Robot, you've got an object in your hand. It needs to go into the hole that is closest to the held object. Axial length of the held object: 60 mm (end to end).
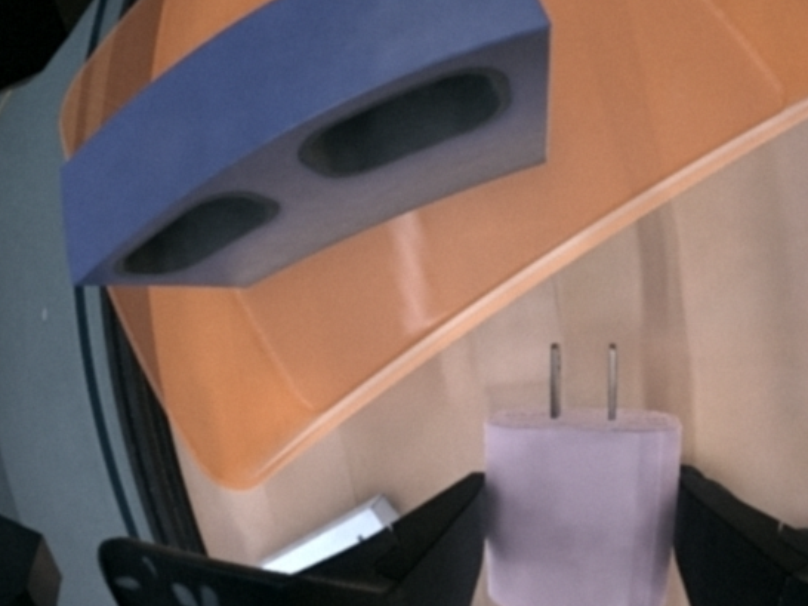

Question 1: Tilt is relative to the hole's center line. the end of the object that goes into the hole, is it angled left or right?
right

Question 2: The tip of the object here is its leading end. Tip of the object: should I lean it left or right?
Left.

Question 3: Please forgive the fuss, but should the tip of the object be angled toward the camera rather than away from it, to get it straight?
Yes

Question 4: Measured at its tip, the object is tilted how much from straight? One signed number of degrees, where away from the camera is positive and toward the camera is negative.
+3°

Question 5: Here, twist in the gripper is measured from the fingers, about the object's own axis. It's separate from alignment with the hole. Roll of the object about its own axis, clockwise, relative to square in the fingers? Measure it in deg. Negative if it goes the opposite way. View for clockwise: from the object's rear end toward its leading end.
-10

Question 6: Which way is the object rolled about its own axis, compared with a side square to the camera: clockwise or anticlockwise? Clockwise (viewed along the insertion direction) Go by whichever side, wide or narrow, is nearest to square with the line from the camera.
anticlockwise

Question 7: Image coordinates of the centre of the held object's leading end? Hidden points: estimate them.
(584, 342)

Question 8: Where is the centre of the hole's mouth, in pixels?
(407, 126)

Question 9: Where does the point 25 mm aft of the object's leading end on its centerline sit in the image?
(583, 454)

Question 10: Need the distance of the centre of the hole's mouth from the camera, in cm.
11.6 cm

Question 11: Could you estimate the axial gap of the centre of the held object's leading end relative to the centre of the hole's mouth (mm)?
61.0

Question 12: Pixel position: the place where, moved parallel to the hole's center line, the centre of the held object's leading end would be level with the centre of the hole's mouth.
(495, 95)

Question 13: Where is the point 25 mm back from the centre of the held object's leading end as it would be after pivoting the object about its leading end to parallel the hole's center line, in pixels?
(616, 446)
